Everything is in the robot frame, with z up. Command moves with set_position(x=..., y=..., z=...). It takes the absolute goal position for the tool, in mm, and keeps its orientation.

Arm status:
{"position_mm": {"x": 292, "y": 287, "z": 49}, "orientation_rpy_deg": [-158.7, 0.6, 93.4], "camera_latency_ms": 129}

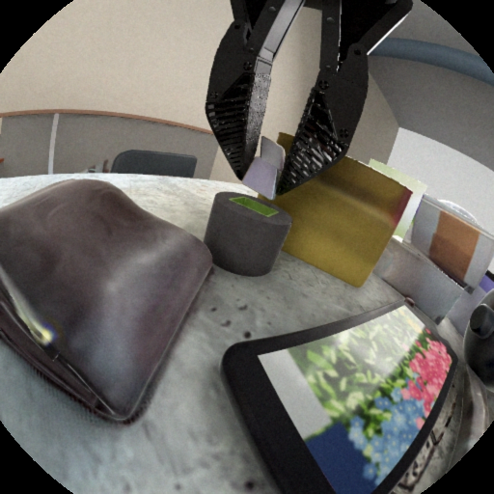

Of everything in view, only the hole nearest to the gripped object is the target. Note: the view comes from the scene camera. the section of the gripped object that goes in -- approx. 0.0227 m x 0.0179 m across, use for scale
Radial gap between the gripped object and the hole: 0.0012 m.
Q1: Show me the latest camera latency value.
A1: 129 ms
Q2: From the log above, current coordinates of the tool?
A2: {"x": 292, "y": 287, "z": 49}
